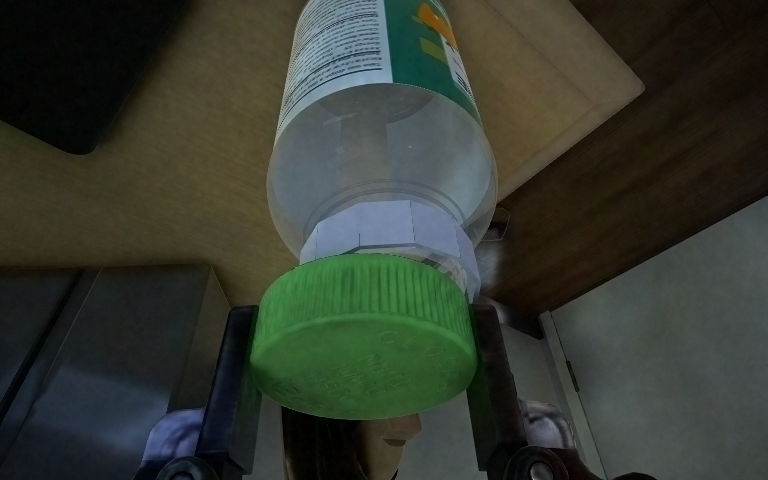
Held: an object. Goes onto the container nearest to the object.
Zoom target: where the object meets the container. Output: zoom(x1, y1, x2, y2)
zoom(80, 10, 550, 480)
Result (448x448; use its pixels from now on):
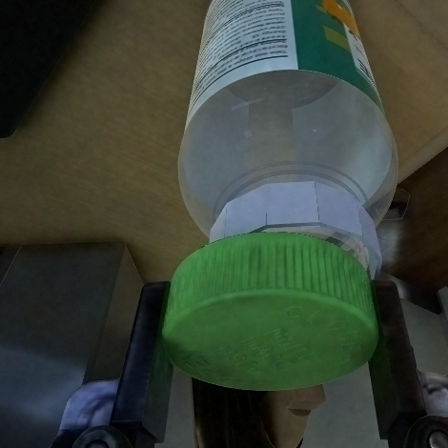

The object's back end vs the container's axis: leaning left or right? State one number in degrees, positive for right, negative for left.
-1

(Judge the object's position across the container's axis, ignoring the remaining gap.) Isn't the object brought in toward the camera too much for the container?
No

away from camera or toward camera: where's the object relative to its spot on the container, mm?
away from camera, 3 mm

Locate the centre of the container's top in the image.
(295, 278)

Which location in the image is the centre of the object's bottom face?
(271, 293)

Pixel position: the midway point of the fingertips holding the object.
(272, 282)

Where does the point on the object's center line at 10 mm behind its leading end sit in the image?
(271, 323)

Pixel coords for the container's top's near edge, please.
(294, 220)

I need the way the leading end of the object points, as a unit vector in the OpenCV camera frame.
[-0.03, -0.74, 0.67]

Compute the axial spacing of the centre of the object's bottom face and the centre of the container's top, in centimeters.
0.3

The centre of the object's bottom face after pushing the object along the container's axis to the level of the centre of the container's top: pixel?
(271, 284)

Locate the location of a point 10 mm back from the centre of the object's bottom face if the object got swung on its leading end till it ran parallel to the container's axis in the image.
(271, 323)
